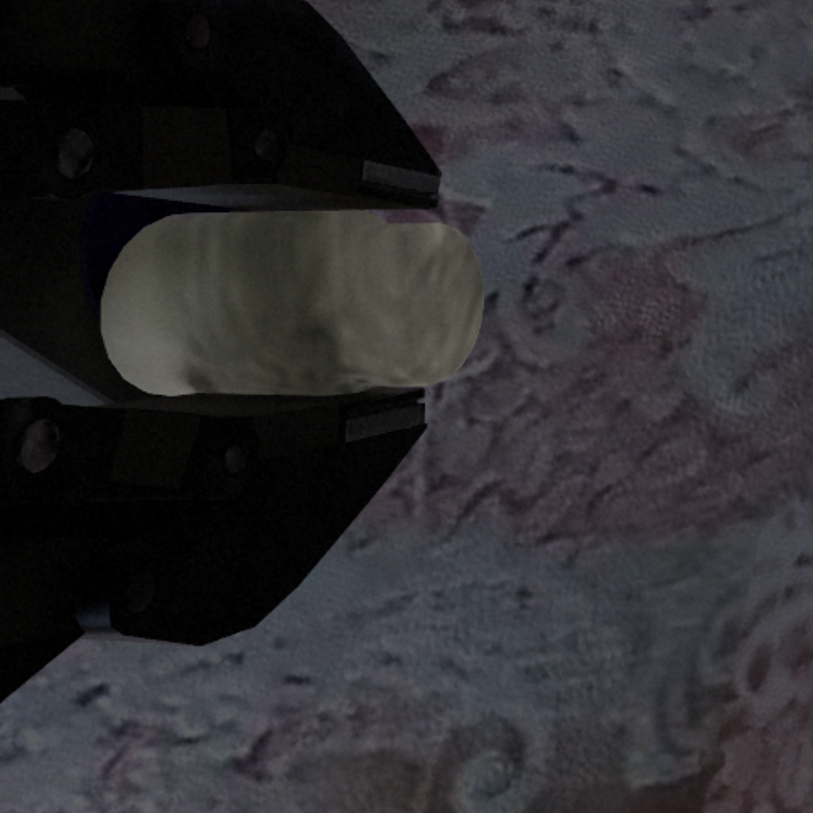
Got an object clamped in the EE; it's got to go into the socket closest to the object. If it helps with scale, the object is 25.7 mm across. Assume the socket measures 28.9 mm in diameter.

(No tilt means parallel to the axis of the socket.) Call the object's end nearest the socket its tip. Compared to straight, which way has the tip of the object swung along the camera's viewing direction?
Away from the camera

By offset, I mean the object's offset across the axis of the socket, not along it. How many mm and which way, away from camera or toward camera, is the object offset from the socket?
3 mm toward the camera.

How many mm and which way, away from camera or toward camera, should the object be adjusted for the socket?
3 mm away from the camera.

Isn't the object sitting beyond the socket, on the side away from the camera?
No

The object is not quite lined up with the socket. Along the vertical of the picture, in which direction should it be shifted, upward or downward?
Upward

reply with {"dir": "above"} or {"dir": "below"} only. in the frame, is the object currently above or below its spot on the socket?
{"dir": "below"}

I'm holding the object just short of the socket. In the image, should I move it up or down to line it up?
up
